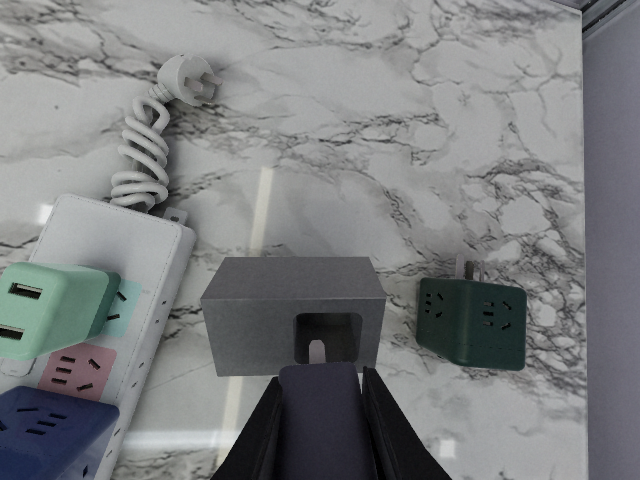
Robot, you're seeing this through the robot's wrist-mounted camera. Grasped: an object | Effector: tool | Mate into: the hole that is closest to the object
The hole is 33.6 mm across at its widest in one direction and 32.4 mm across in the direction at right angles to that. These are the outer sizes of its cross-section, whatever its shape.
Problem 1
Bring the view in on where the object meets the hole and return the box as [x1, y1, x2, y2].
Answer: [160, 210, 430, 480]
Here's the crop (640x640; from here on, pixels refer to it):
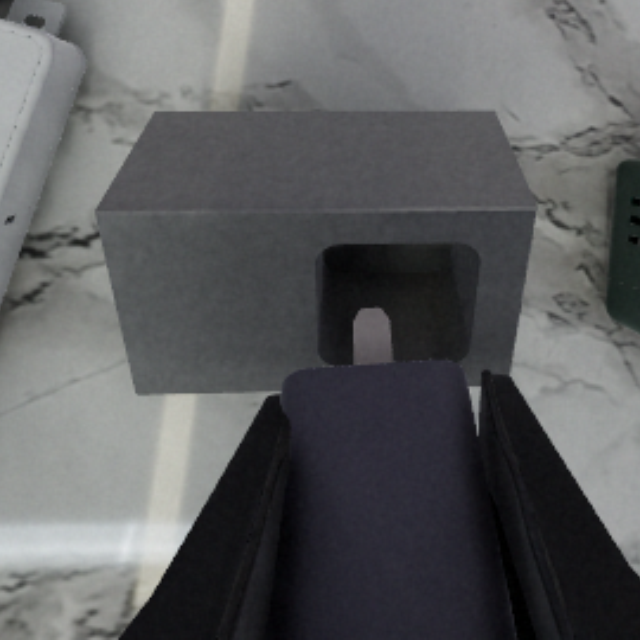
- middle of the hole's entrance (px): (396, 308)
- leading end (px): (372, 334)
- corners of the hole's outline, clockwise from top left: (314, 244), (482, 242), (468, 364), (318, 367)
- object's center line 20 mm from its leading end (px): (377, 446)
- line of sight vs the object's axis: 52 degrees
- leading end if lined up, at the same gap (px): (400, 356)
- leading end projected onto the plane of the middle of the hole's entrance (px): (370, 286)
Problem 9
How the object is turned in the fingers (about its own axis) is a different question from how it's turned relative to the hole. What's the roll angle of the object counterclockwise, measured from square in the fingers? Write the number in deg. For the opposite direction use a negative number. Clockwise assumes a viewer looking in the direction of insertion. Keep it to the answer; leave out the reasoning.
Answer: +1
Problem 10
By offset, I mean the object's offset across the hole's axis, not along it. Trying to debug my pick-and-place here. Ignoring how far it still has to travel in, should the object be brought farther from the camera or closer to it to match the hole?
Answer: Farther
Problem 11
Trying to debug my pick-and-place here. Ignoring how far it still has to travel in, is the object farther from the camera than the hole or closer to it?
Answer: Closer
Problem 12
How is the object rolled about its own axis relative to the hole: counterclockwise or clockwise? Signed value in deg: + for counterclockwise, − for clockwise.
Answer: +3
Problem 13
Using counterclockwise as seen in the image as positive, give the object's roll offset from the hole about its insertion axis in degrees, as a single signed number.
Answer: 3
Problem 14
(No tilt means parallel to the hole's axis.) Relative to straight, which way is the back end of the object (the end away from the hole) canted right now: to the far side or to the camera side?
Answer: Far side
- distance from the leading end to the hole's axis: 8 mm
